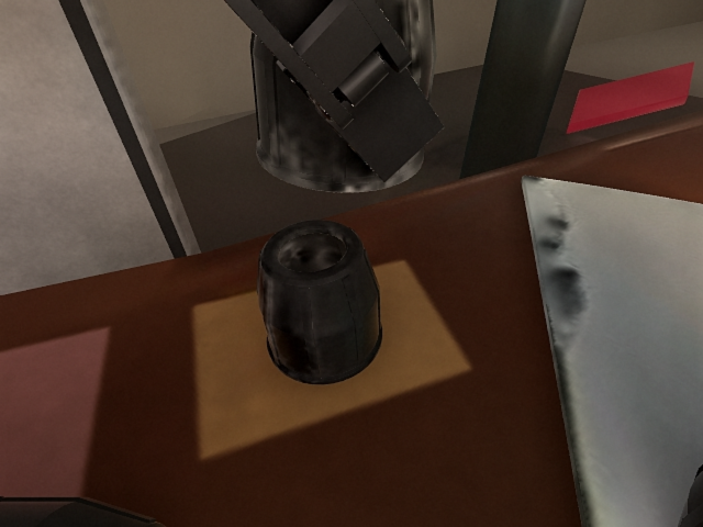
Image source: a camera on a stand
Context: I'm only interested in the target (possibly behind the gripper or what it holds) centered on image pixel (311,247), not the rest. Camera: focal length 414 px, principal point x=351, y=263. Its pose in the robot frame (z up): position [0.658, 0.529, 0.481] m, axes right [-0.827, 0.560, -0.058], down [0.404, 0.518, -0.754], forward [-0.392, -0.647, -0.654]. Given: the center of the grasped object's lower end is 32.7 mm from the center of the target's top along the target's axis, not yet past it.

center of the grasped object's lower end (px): x=340, y=152
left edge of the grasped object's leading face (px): x=256, y=152
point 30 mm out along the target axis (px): x=298, y=165
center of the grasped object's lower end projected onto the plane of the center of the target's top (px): x=347, y=242

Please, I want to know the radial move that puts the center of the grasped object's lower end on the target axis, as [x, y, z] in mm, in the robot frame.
[10.9, -5.6, 0.0]

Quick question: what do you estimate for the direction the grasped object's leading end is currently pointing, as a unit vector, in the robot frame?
[0.10, -0.04, -0.99]

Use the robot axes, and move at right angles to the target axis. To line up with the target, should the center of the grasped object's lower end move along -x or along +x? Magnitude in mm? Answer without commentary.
11 mm +x

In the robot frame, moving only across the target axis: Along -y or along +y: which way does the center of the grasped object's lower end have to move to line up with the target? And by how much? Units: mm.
6 mm -y

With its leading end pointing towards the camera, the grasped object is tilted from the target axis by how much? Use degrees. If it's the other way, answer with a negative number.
1

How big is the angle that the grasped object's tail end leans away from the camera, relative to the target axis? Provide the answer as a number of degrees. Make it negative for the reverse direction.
1

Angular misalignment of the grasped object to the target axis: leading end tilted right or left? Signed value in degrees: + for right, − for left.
-6

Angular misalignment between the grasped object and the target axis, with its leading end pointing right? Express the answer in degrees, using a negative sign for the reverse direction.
-6
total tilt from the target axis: 6°
